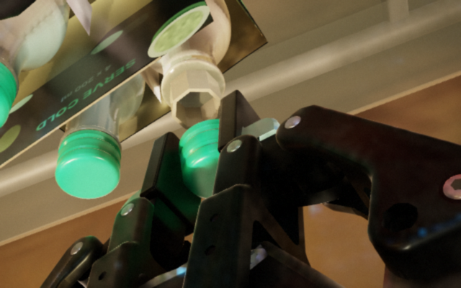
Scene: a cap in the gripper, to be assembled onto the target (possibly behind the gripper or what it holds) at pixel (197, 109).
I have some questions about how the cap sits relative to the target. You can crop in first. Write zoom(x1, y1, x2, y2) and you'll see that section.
zoom(150, 50, 300, 200)
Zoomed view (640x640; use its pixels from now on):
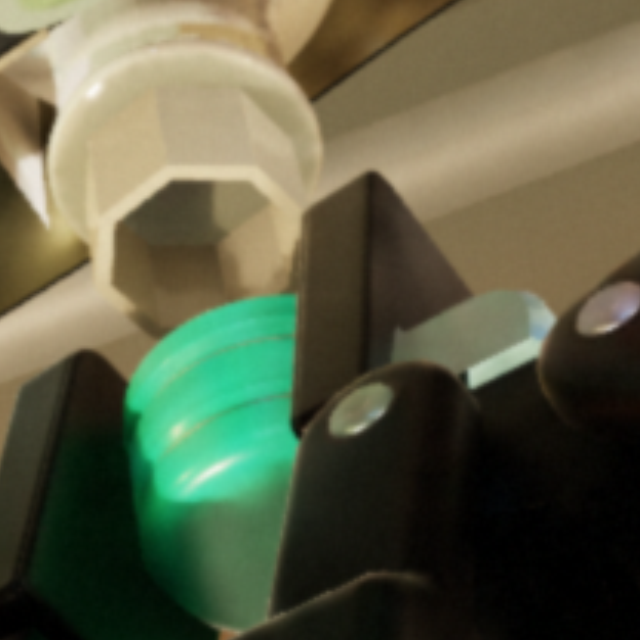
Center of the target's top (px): (203, 255)
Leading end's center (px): (269, 402)
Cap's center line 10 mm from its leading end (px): (287, 486)
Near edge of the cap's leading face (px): (249, 294)
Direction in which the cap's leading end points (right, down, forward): [-0.17, -0.70, 0.69]
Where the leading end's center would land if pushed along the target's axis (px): (249, 304)
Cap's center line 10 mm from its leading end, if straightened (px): (286, 479)
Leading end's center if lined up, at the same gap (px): (222, 351)

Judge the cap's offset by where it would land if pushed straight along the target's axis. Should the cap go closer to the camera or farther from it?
Closer

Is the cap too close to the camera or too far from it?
Too far

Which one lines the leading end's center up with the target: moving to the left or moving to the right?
Left

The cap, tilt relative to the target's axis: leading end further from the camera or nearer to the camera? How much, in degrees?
Nearer, 5°

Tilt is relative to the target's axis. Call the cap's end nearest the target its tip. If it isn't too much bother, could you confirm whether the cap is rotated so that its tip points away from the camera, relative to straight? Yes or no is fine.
No
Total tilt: 5°
